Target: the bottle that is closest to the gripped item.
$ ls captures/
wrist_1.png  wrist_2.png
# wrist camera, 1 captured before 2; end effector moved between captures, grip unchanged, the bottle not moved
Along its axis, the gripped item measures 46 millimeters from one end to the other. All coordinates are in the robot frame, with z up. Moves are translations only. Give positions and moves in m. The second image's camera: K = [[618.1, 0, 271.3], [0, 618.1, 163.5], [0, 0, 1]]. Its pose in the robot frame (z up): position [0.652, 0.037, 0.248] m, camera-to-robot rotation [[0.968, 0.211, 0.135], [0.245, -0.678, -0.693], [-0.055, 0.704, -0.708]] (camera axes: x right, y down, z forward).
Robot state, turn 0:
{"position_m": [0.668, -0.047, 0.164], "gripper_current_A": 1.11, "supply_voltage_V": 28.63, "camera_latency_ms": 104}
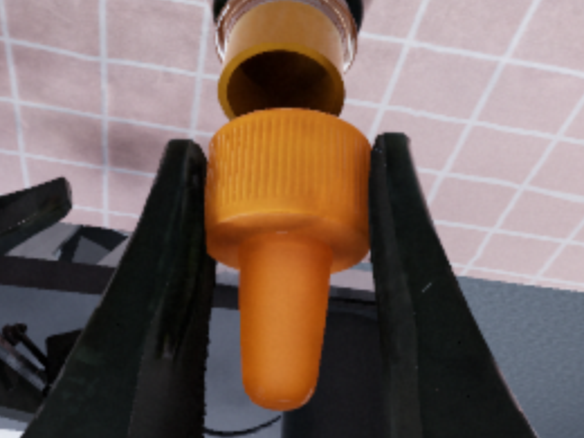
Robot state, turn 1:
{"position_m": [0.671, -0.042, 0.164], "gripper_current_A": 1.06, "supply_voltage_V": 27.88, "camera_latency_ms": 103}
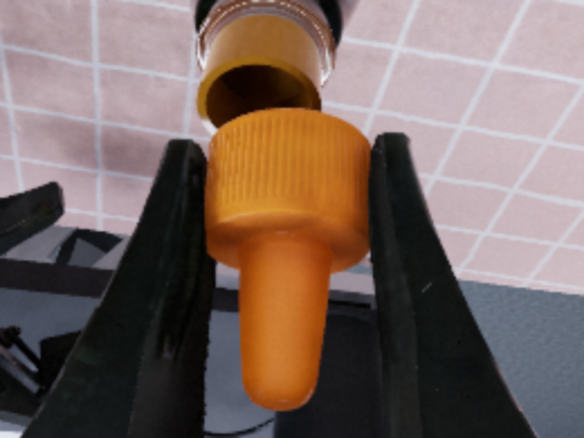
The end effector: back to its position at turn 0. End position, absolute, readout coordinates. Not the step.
[0.668, -0.047, 0.164]
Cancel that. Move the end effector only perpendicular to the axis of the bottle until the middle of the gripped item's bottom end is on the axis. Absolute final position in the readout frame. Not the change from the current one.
[0.664, -0.042, 0.164]
